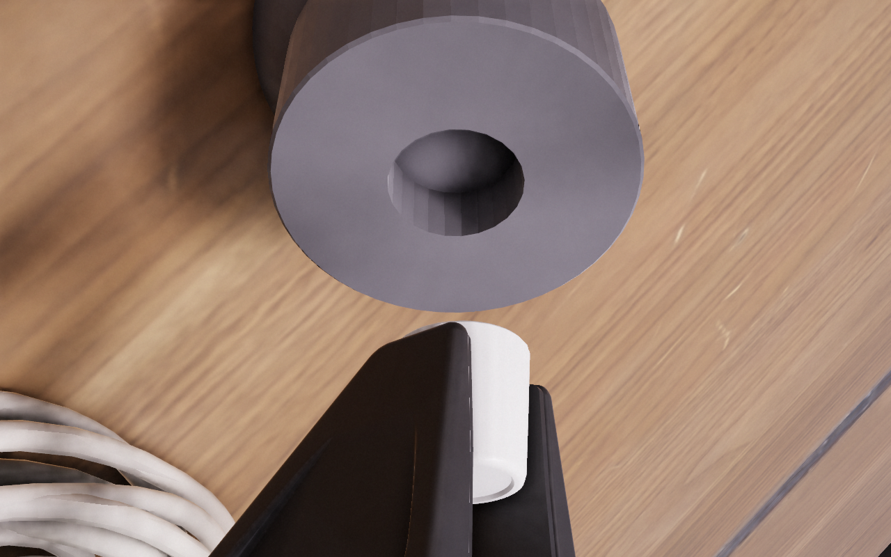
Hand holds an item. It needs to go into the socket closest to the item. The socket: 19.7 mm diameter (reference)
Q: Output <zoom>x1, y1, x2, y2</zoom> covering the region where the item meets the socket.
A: <zoom>260, 80, 690, 510</zoom>
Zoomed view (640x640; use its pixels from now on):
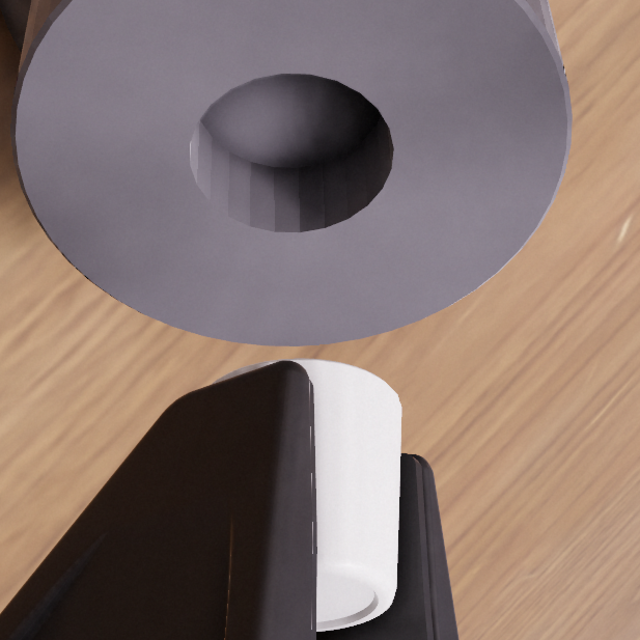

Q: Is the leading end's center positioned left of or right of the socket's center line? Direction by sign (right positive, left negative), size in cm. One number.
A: 0.01

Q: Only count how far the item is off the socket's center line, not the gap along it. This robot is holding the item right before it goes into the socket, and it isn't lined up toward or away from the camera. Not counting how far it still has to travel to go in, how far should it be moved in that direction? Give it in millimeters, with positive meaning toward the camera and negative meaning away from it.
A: +1.6 mm

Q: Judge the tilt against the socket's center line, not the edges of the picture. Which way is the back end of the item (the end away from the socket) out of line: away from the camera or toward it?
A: Away from the camera
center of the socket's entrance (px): (291, 156)
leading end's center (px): (298, 407)
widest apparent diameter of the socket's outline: 205 px
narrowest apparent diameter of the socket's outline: 159 px
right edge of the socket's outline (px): (393, 154)
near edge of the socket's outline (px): (289, 73)
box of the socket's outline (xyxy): [189, 73, 393, 232]
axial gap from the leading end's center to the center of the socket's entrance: 3.10 cm
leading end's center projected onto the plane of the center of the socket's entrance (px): (292, 169)
